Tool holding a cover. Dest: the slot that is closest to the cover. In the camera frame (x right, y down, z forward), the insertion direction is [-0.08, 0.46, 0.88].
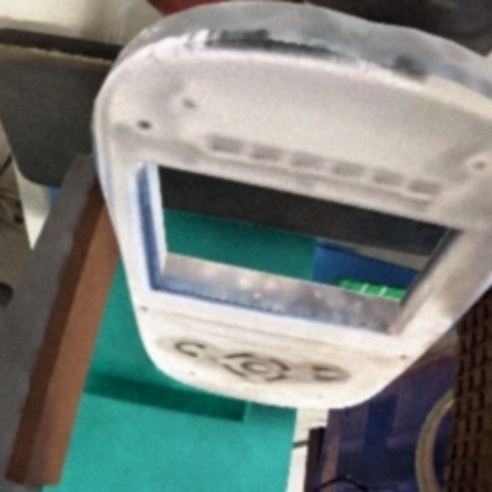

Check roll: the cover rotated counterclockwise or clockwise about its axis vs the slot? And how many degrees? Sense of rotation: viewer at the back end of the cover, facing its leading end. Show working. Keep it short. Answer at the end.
Across its leading end, its midline runs from [215, 380] to [296, 395]
Matched to the slot, that would run from [215, 382] to [296, 394]
So it's rolled about 2° clockwise
So: Clockwise, 2 degrees
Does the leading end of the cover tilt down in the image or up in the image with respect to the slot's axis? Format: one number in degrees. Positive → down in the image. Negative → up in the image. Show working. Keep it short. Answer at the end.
Leading end at [256, 388]
50 mm back along its center line: [278, 324]
If it were straight, that would be at [280, 345]
The difference has a component of 20.7 px up in the image
At about 4.2 px/mm, that's 20.7 / 4.2 = 4.9 mm
Its back end leans asin(4.9 / 50) = 6° that way, so its leading end points down in the image
So: 6
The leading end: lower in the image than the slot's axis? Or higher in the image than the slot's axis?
Lower
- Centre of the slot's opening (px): [146, 385]
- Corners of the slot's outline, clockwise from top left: [50, 344], [255, 383], [249, 423], [40, 382]
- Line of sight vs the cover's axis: 18 degrees
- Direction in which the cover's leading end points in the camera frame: [-0.07, 0.55, 0.83]
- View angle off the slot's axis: 12 degrees
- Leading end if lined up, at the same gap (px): [145, 382]
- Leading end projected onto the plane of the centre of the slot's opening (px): [254, 391]
